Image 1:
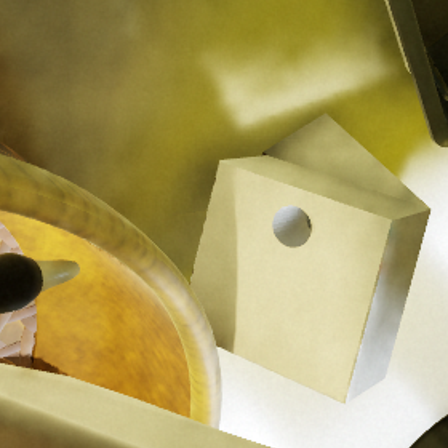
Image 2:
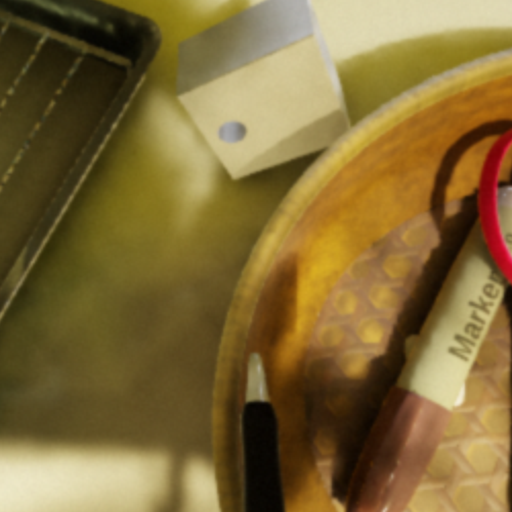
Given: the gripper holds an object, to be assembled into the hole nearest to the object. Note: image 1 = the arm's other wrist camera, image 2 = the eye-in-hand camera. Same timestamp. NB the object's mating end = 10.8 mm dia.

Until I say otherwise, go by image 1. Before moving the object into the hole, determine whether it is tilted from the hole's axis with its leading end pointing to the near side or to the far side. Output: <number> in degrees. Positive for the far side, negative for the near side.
0
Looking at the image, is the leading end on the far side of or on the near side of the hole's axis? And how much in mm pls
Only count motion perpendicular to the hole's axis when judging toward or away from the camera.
6.0 mm to the far side
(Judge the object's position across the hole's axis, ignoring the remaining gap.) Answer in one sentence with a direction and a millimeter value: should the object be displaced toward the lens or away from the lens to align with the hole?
It should be displaced 6.0 mm toward the lens.
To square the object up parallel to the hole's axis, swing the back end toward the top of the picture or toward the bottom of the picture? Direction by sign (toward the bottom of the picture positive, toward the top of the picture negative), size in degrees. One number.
1
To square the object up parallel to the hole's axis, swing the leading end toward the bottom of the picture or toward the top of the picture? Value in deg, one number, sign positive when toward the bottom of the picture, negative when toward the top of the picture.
-1
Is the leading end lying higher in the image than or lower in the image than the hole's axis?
higher
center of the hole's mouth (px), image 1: (291, 226)
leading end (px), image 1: (74, 268)
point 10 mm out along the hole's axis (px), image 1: (276, 230)
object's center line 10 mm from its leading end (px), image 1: (44, 274)
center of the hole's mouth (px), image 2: (232, 132)
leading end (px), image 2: (255, 354)
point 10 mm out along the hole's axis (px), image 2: (233, 150)
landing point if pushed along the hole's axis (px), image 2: (241, 141)
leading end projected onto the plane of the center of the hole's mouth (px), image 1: (270, 223)
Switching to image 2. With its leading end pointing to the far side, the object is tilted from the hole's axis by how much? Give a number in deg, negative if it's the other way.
-1
